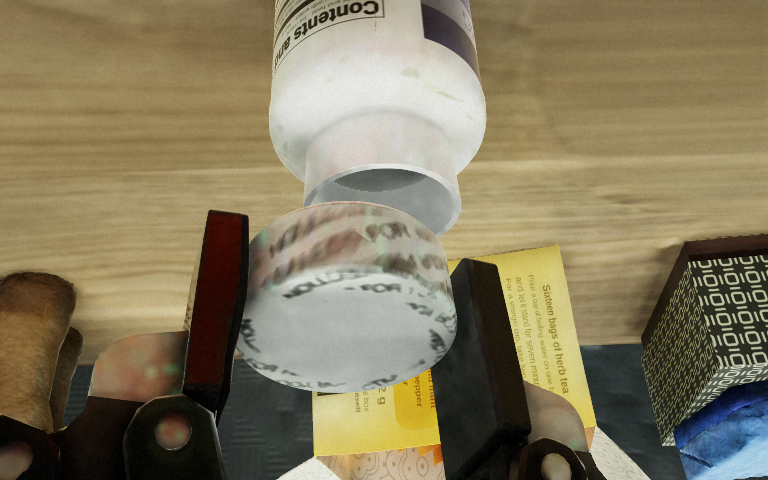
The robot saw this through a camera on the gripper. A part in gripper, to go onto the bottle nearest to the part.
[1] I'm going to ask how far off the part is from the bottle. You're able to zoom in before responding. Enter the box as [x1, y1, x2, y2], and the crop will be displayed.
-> [170, 0, 560, 390]
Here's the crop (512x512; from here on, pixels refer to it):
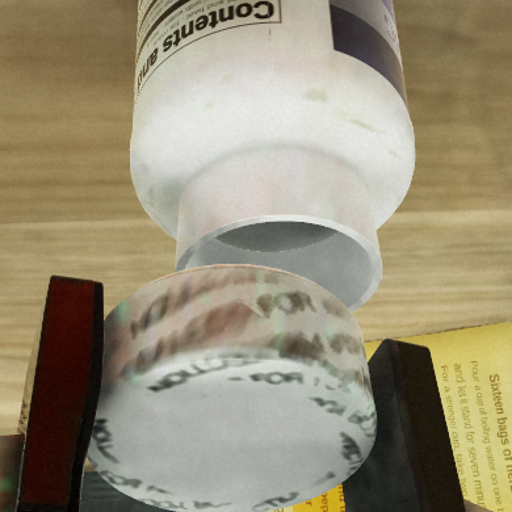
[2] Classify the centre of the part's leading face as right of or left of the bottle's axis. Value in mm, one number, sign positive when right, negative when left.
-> -7.5
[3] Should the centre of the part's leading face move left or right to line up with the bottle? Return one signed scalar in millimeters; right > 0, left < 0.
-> 7.5
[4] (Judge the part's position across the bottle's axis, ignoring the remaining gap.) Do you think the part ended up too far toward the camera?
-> No
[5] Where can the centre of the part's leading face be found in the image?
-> (230, 349)
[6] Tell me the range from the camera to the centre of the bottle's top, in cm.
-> 14.5 cm
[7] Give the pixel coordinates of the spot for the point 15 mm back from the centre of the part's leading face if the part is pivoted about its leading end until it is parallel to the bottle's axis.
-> (232, 444)
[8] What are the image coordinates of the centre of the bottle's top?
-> (278, 279)
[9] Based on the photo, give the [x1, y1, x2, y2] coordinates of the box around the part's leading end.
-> [96, 257, 361, 424]
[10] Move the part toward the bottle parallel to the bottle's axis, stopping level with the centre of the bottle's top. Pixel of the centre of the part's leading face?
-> (229, 289)
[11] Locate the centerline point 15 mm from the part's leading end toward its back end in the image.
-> (232, 435)
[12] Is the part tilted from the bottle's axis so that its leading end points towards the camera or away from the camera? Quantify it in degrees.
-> Away, 9°
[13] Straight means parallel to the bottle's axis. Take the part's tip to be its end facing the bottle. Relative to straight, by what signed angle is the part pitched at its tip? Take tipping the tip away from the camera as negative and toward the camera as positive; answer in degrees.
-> -9°
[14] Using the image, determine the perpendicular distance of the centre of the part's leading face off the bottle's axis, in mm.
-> 7.8 mm
